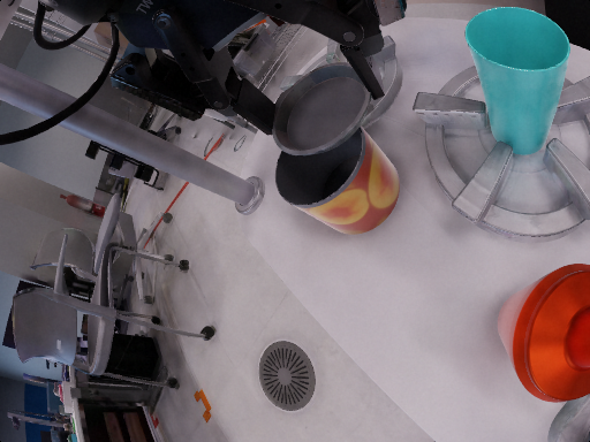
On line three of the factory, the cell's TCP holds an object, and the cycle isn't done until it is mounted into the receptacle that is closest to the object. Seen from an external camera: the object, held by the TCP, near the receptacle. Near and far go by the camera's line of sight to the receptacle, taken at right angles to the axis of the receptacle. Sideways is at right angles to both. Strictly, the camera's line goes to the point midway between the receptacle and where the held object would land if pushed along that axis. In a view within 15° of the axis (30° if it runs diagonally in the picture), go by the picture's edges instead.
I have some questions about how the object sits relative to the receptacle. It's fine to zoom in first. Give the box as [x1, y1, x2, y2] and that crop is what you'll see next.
[270, 30, 500, 260]
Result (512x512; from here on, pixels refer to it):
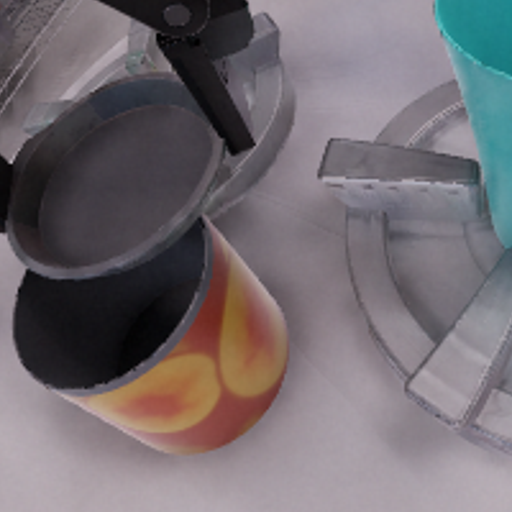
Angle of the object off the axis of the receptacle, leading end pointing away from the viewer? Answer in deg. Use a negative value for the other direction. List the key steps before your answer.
If it were straight, the object would be seen about 54° from end-on
It's seen about 50° from end-on
Its back end leans 54 - 50 = 4° toward the viewer, so its leading end points away from the viewer
=> 4
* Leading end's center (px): (122, 184)
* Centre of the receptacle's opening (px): (99, 279)
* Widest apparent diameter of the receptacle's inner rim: 230 px
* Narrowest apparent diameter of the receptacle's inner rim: 155 px
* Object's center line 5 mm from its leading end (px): (112, 173)
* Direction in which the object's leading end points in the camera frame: [0.60, 0.26, 0.75]
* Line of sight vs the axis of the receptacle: 49°
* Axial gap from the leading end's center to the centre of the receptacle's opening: 6.4 mm
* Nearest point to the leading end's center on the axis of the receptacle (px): (84, 267)
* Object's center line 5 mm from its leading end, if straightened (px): (111, 173)
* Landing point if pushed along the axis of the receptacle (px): (136, 197)
